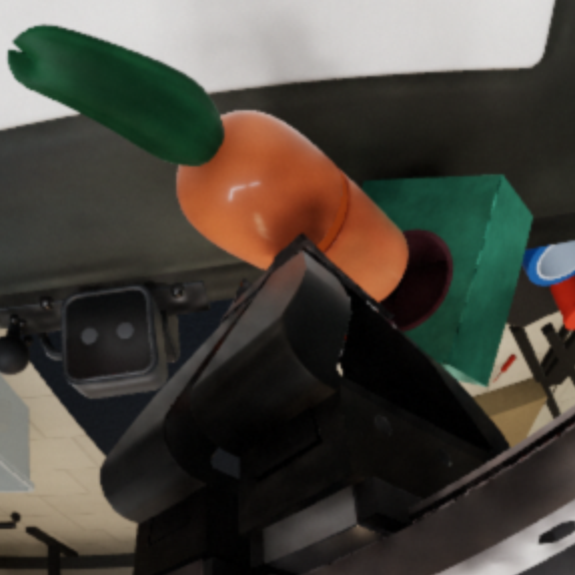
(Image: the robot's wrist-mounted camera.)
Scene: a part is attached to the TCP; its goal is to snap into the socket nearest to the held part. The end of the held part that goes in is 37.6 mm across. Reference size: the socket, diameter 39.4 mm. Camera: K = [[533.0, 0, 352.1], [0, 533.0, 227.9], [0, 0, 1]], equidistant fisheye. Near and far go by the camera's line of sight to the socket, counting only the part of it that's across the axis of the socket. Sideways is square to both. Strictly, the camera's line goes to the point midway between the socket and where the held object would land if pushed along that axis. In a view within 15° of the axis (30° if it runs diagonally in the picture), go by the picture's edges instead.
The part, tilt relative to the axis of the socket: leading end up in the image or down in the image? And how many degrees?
1° up
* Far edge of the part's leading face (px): (338, 242)
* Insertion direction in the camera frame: [0.60, 0.47, 0.65]
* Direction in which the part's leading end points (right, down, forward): [0.56, 0.42, 0.71]
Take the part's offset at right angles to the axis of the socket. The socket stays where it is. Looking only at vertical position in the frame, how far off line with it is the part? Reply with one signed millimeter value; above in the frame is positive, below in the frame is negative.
-2.8 mm
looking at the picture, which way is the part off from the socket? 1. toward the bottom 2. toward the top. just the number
1
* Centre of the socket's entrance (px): (401, 279)
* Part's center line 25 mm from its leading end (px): (323, 234)
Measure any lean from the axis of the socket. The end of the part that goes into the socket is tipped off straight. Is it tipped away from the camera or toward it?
away
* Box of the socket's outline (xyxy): [359, 233, 448, 328]
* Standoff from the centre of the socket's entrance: 17.8 mm
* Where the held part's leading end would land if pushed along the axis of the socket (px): (393, 283)
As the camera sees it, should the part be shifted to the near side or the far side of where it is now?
the near side
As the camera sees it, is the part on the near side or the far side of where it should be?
the far side
